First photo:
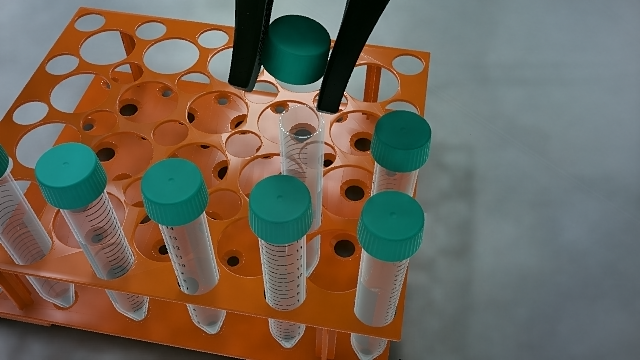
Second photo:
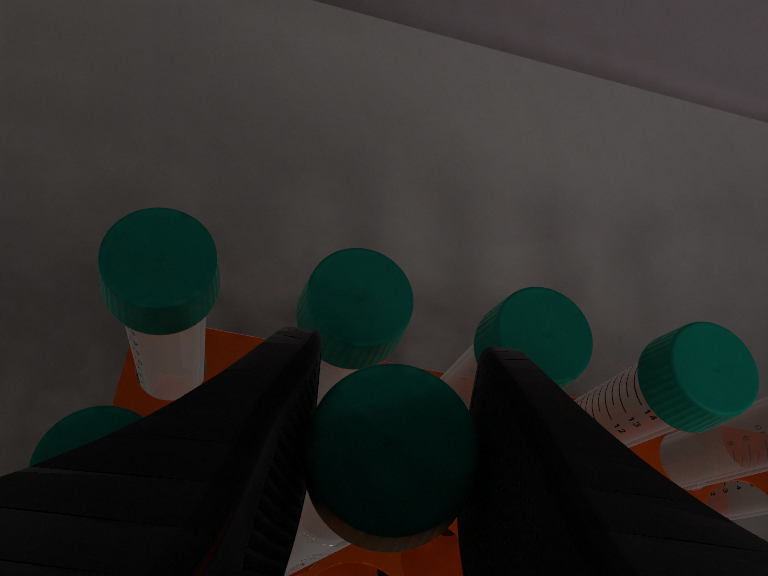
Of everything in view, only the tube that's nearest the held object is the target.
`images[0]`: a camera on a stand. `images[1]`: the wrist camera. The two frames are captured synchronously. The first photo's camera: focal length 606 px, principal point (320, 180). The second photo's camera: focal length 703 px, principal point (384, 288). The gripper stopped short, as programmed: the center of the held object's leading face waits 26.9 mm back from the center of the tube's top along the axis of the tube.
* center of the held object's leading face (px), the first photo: (293, 61)
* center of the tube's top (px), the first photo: (301, 121)
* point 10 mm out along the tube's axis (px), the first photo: (301, 100)
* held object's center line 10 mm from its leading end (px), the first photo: (299, 37)
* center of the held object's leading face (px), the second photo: (388, 463)
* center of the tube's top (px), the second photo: (333, 492)
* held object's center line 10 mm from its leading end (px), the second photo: (392, 446)
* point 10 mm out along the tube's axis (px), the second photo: (344, 482)
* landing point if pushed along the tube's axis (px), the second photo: (348, 495)
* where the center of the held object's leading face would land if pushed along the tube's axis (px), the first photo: (294, 120)
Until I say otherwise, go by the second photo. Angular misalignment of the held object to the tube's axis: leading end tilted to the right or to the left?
right
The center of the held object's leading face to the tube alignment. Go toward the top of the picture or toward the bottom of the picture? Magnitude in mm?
0 mm
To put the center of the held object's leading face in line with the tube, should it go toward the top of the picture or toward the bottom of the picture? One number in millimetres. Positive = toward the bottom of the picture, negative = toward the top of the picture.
0
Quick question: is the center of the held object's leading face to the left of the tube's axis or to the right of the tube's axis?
right
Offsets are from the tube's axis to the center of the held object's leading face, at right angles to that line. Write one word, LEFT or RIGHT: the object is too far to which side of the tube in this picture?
RIGHT
